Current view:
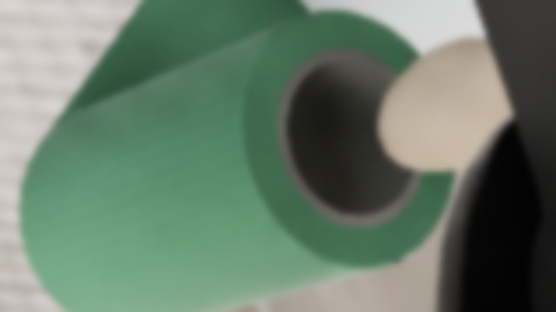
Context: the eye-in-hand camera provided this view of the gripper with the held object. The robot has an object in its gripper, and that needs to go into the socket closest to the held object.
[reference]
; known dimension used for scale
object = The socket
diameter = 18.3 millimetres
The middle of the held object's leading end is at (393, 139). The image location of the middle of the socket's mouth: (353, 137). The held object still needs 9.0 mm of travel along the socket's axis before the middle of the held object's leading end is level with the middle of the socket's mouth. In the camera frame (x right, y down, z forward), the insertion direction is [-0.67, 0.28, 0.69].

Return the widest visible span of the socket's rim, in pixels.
159 px

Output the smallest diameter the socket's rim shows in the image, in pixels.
126 px

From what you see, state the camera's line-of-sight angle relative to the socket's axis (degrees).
37 deg

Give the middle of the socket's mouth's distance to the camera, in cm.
25.7 cm

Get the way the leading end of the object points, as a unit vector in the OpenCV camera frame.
[-0.75, 0.43, 0.50]

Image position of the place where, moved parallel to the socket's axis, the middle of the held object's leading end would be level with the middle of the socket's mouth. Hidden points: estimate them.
(347, 155)

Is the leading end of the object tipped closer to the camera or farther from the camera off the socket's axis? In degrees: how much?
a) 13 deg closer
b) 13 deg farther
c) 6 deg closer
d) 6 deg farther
a

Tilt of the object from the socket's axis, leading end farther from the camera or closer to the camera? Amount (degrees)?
Closer, 13 deg

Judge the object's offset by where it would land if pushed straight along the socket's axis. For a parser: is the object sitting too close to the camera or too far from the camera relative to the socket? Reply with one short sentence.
It is too close to the camera.

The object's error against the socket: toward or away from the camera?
Toward

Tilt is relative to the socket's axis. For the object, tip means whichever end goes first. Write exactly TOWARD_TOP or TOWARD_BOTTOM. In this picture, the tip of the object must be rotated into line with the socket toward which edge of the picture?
TOWARD_TOP

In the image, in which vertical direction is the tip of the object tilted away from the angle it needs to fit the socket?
Down

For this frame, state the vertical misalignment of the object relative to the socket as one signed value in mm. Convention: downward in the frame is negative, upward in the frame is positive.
-1.8 mm

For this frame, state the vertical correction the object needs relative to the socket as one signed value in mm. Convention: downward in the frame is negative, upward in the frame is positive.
+1.8 mm
